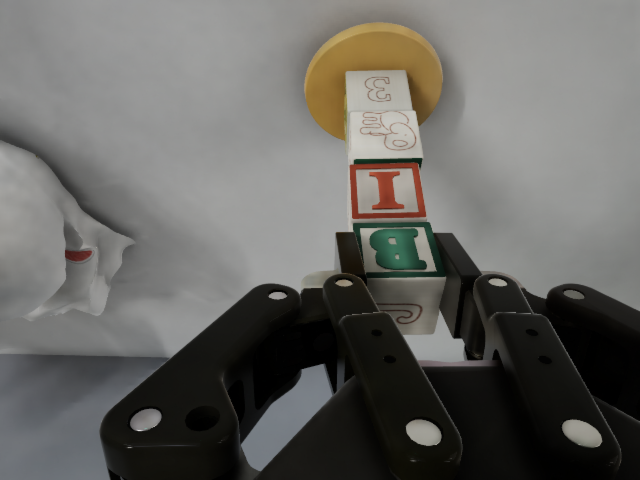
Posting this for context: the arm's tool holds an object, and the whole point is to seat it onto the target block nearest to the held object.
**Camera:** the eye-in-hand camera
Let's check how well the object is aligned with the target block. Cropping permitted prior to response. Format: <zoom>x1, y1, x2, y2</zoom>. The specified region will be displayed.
<zoom>260, 180, 460, 380</zoom>
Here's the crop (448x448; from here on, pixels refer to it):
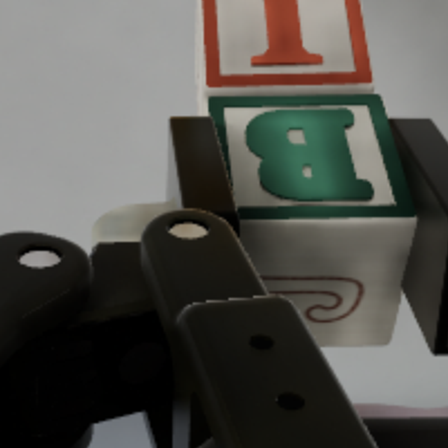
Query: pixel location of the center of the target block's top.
(282, 136)
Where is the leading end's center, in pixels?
(285, 159)
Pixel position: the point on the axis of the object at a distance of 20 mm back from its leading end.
(300, 241)
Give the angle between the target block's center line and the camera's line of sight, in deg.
56
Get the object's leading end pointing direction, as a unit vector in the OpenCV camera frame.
[-0.01, -0.65, 0.76]
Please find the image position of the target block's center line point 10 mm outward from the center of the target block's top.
(287, 182)
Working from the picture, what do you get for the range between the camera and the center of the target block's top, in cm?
19.4 cm
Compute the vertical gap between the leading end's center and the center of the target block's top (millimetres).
8.2
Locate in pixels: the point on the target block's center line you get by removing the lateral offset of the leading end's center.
(286, 174)
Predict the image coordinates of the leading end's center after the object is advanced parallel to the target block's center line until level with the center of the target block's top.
(282, 121)
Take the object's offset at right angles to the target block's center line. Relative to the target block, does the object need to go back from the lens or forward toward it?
Back from the lens, 5.1 mm.
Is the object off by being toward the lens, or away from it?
Toward the lens, 5.1 mm.
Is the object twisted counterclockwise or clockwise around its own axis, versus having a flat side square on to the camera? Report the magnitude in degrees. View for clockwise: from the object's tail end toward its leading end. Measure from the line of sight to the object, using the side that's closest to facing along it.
12° clockwise
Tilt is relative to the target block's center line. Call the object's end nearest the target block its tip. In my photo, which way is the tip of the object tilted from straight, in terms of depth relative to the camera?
Away from the camera
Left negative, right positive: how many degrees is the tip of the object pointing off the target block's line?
-3°
